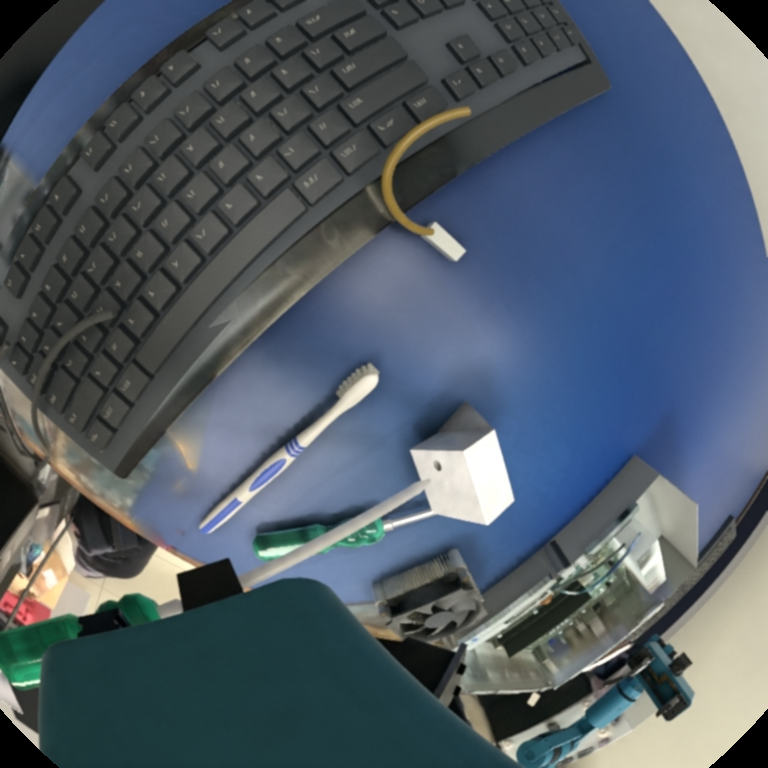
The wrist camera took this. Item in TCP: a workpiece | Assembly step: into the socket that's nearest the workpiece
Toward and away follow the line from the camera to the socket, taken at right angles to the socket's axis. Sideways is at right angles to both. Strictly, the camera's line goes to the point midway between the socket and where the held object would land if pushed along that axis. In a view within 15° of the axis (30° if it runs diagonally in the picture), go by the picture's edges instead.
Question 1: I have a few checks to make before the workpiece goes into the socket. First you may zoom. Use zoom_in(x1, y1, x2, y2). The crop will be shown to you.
zoom_in(370, 430, 470, 530)
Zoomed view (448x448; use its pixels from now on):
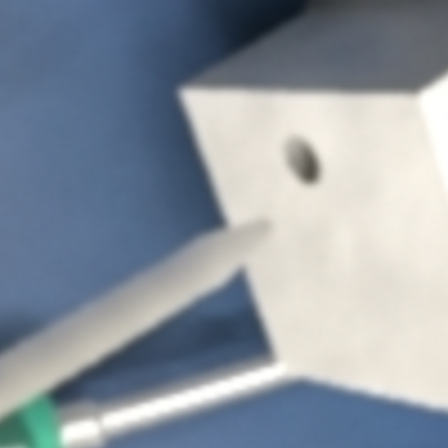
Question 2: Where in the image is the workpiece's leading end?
(269, 224)
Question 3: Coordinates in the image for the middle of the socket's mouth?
(302, 160)
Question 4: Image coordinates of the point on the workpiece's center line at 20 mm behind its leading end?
(157, 292)
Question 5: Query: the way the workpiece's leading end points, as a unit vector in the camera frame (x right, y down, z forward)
[0.74, -0.24, 0.63]
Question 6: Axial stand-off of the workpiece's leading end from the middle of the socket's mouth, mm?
10 mm
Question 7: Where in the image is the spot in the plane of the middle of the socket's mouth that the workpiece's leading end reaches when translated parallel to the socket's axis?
(321, 188)
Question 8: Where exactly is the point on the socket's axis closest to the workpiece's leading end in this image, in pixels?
(248, 194)
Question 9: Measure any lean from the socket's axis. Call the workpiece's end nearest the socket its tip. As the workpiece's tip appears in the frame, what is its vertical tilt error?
Tip tilted down
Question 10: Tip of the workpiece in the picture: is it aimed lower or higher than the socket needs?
lower
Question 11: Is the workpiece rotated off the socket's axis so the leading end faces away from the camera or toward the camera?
Away
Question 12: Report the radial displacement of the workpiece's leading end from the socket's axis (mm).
5
